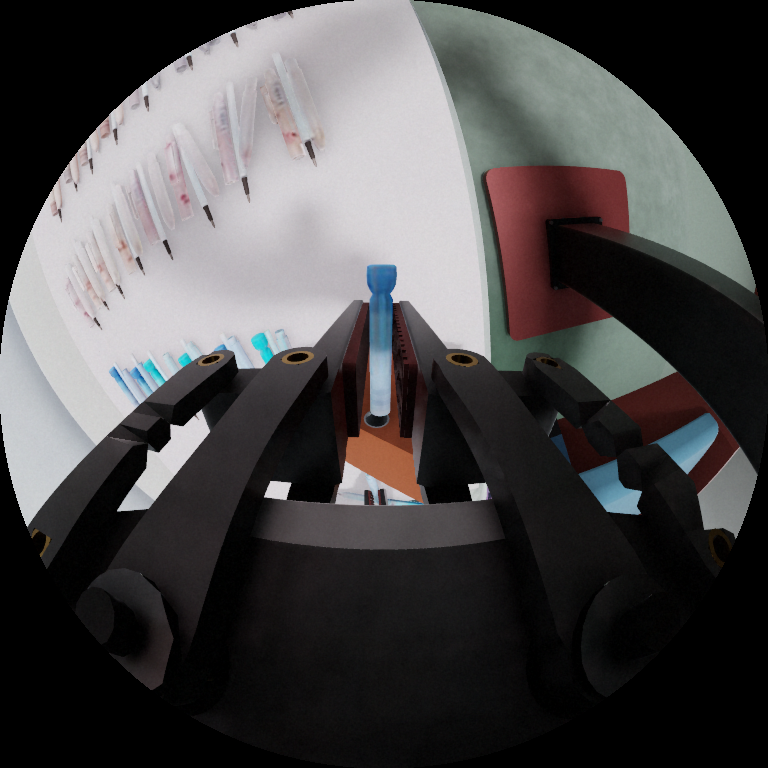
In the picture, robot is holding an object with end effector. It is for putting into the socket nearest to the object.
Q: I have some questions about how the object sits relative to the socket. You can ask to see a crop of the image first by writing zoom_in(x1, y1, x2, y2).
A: zoom_in(320, 350, 430, 460)
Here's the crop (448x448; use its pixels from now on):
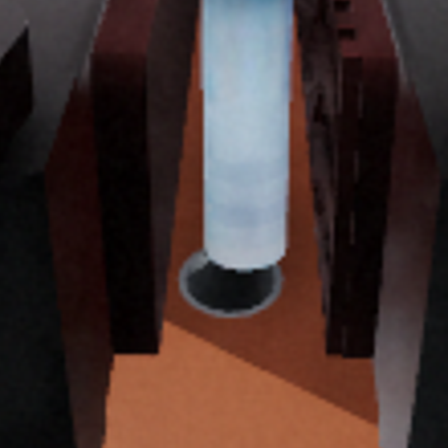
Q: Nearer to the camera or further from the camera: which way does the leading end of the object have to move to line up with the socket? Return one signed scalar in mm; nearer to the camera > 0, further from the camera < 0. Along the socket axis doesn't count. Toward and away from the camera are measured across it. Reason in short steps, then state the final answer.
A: Leading end at (245, 248), socket at (230, 279)
Gap along the axis ≈ 2.2 mm
Pushed straight in, it lands at (245, 260)
Its miss has a component of 19.3 px further from the camera
Scale that way ≈ 5.32 px/mm
Offset = 19.3 / 5.32 = 3.6 mm
Answer: 3.6
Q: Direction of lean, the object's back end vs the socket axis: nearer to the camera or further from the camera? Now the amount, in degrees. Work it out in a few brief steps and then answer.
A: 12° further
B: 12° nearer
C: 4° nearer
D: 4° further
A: If it were straight, the object would be seen about 46° from end-on
It's seen about 58° from end-on
Its back end leans 58 - 46 = 12° further from the camera, so its leading end points nearer to the camera
Answer: A
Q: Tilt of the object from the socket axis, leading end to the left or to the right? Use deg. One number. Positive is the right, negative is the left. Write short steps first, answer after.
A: Leading end at (245, 248)
30 mm back along its center line: (246, 34)
If it were straight, that would be at (248, 58)
The difference has a component of 1.7 px to the left
At about 8.53 px/mm, that's 1.7 / 8.53 = 0.2 mm
Its back end leans asin(0.2 / 30) = 0° that way
Answer: 0
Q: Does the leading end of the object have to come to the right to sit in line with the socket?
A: No
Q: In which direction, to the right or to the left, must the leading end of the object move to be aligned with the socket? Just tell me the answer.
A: Left
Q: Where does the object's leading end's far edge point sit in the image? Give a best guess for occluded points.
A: (245, 227)
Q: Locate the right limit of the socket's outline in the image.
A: (276, 279)
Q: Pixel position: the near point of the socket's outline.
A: (229, 312)
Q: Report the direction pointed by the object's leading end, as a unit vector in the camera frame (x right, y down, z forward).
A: [-0.01, 0.90, 0.44]
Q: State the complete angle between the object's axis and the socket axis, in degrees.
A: 12°
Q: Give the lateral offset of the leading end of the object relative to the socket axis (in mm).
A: 4.1 mm
